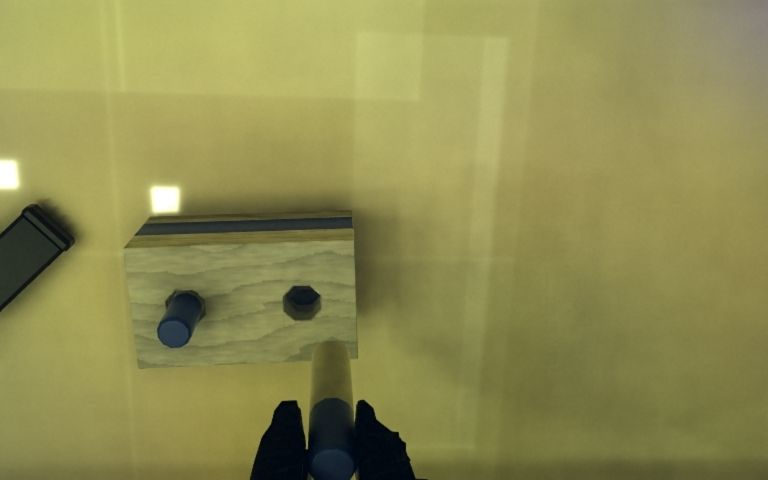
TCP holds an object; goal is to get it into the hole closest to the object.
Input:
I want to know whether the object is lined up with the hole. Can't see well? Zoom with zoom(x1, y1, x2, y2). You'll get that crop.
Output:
zoom(240, 220, 470, 450)
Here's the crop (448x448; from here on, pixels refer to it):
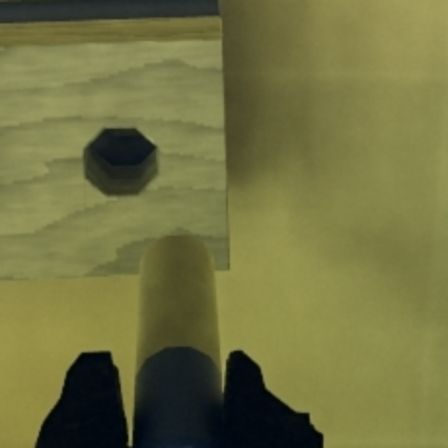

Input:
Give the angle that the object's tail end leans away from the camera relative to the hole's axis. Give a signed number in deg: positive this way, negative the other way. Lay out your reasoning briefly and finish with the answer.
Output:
If it were straight, the object would be seen about 26° from end-on
It's seen about 26° from end-on
Its tail end leans 26 - 26 = 0°
So: 0

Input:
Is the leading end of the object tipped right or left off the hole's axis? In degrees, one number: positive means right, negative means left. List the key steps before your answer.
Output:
Leading end at (177, 267)
30 mm back along its center line: (179, 401)
If it were straight, that would be at (176, 404)
The difference has a component of 1.8 px right
At about 10.15 px/mm, that's 1.8 / 10.15 = 0.2 mm
Its tail end leans asin(0.2 / 30) = 0° that way
So: 0

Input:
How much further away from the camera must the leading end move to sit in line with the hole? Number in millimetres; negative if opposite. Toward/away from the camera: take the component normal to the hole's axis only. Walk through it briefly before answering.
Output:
Leading end at (177, 267), hole at (121, 162)
Gap along the axis ≈ 37.9 mm
Pushed straight in, it lands at (177, 148)
Its miss has a component of 16.9 px toward the camera
Scale that way ≈ 6.51 px/mm
Offset = 16.9 / 6.51 = 2.6 mm
So: 2.6

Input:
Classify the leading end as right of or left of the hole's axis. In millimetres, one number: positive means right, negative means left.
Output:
7.9

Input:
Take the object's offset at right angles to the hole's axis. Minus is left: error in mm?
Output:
7.9 mm
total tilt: 1°
